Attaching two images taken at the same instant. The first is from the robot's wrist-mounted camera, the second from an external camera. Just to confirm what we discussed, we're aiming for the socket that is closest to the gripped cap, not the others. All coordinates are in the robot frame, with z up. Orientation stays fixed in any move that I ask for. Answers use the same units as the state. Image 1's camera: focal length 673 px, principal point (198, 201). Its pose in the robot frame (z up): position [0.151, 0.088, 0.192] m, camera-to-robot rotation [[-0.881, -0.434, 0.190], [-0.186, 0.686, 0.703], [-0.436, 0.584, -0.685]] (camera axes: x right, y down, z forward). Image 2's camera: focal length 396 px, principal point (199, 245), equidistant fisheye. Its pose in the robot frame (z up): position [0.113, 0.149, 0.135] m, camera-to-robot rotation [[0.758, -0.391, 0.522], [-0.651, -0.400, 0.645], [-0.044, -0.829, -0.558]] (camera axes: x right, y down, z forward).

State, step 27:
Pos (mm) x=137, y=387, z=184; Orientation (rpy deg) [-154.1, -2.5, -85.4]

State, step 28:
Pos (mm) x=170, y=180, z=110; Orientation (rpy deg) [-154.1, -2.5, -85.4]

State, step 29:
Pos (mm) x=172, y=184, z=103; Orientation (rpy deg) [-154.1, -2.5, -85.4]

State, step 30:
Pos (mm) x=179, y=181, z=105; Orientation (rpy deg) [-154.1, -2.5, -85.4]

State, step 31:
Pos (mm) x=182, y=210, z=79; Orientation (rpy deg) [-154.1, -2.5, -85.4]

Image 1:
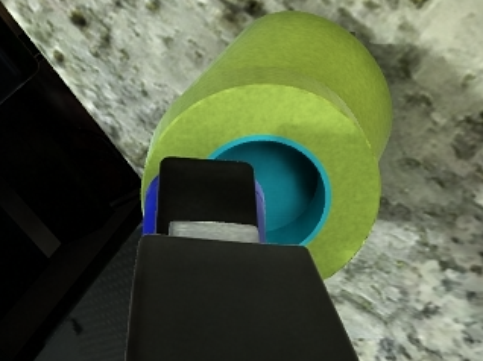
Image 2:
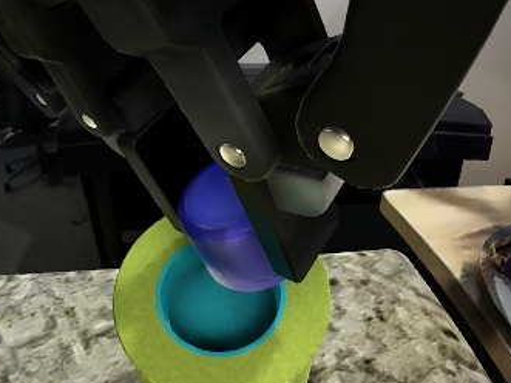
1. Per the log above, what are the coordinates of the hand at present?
x=182, y=210, z=79

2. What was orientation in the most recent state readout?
[-154.1, -2.5, -85.4]

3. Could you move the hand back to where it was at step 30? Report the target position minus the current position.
x=-3, y=-29, z=26
